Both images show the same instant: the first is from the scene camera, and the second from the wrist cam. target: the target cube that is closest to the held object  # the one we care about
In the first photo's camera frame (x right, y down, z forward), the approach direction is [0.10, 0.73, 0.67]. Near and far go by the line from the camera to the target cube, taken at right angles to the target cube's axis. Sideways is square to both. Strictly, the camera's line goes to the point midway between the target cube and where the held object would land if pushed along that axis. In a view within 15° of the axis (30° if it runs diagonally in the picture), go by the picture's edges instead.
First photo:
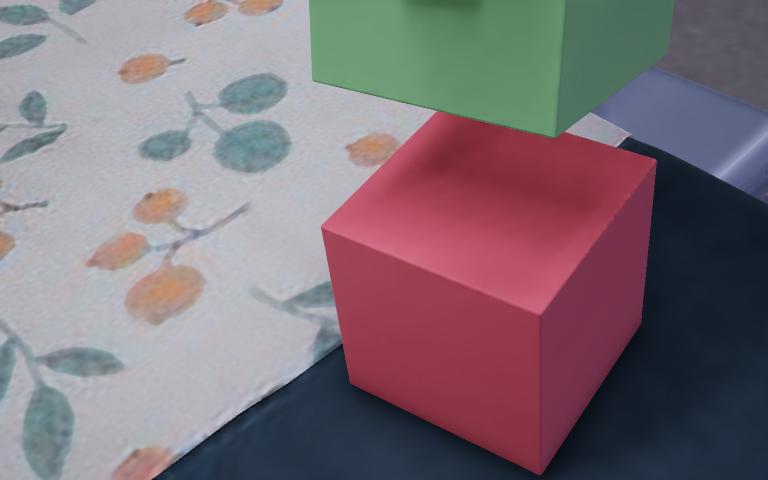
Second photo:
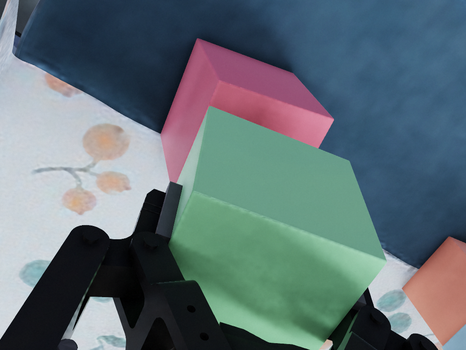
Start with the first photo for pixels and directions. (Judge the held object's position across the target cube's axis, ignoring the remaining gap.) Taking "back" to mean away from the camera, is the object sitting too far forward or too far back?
too far back
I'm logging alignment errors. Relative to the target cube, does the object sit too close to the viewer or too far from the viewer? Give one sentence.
It sits too far from the viewer.
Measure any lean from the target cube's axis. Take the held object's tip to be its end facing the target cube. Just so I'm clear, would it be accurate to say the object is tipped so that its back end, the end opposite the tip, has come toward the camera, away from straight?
No
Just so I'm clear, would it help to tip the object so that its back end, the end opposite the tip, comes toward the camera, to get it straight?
Yes
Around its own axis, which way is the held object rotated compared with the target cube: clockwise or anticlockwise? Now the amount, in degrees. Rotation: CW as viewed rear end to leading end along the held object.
1 degree anticlockwise
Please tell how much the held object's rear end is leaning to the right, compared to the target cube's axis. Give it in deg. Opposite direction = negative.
4
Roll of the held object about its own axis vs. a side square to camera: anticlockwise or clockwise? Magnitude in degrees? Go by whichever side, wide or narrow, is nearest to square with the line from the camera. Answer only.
29 degrees clockwise
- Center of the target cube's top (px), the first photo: (490, 191)
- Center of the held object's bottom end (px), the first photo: (494, 68)
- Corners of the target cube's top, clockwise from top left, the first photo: (317, 226), (450, 95), (659, 158), (541, 316)
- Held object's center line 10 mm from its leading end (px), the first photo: (495, 31)
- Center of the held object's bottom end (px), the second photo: (250, 193)
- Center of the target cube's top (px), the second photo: (252, 156)
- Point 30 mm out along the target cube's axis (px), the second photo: (267, 187)
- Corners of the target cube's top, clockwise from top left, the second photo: (218, 79), (335, 118), (279, 219), (170, 194)
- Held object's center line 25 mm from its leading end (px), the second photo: (249, 224)
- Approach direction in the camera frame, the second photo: [-0.22, -0.53, 0.82]
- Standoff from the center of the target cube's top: 34.6 mm
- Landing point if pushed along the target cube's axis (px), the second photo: (234, 157)
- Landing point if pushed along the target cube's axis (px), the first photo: (497, 168)
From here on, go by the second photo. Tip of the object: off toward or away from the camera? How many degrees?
Away, 8°
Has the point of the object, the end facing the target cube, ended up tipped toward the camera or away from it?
Away from it
